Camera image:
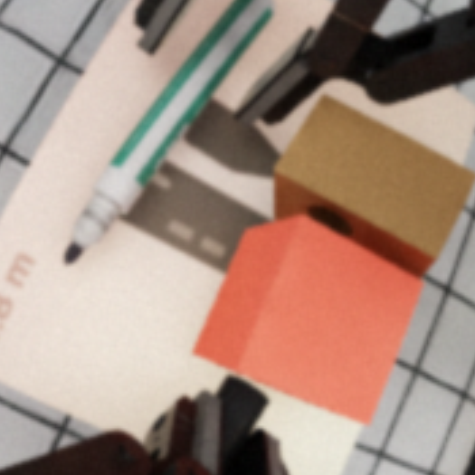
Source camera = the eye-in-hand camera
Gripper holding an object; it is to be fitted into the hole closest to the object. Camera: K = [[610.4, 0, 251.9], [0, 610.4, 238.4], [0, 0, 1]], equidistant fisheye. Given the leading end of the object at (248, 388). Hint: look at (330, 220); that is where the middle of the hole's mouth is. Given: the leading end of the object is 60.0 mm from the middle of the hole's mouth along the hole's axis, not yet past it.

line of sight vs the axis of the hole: 70 deg
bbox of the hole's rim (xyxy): [307, 205, 353, 236]
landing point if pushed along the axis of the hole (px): (342, 230)

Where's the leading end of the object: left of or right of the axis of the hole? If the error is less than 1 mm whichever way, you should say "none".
right

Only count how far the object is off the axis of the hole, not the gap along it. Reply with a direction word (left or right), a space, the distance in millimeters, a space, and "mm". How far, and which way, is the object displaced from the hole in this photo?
right 5.2 mm
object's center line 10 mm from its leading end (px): (231, 415)

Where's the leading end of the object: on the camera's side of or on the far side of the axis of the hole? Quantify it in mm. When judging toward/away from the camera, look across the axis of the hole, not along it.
Hard to tell from this view: somewhere between 5.0 mm to the camera's side and 6.0 mm to the far side. A closer look or another angle would help.
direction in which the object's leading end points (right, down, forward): [0.52, -0.76, 0.41]
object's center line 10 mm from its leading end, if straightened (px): (231, 415)

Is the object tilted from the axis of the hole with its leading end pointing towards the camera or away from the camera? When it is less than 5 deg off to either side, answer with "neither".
away
